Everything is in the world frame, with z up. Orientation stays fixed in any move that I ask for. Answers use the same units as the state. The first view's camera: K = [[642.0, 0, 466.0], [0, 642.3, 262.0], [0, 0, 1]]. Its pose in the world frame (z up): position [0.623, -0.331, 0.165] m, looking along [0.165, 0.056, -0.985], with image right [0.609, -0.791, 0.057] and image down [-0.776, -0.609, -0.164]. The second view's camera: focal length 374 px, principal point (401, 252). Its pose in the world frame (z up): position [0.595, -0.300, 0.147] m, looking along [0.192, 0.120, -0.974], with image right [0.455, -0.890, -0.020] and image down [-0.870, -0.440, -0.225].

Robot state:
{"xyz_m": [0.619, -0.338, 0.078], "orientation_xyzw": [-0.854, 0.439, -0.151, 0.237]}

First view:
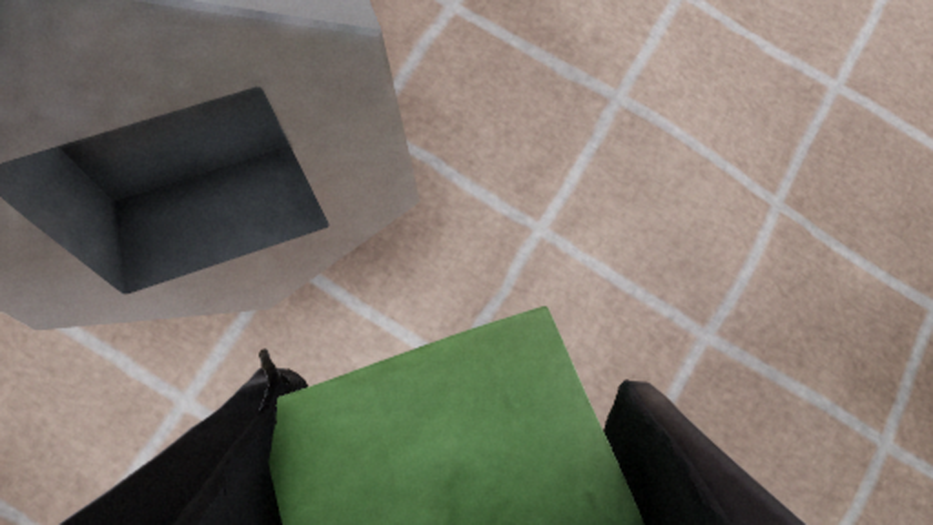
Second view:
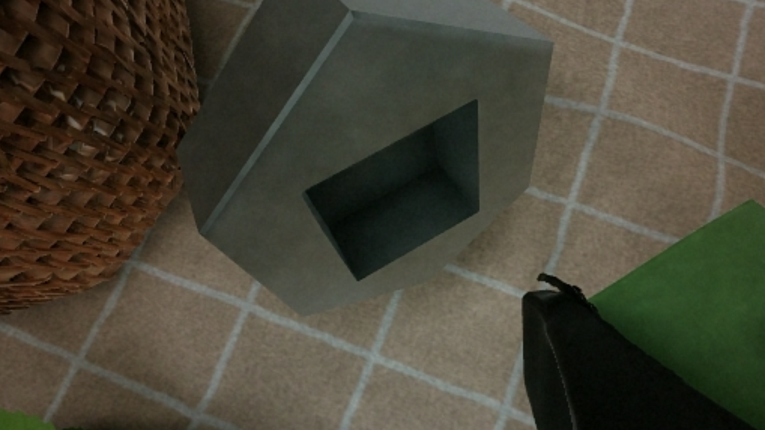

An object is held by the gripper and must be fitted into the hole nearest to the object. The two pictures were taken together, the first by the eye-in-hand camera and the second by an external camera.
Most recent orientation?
[-0.854, 0.439, -0.151, 0.237]
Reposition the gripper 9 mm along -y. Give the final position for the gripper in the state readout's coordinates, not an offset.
[0.619, -0.347, 0.078]
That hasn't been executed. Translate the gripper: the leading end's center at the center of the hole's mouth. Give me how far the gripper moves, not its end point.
[0.000, 0.043, -0.006]
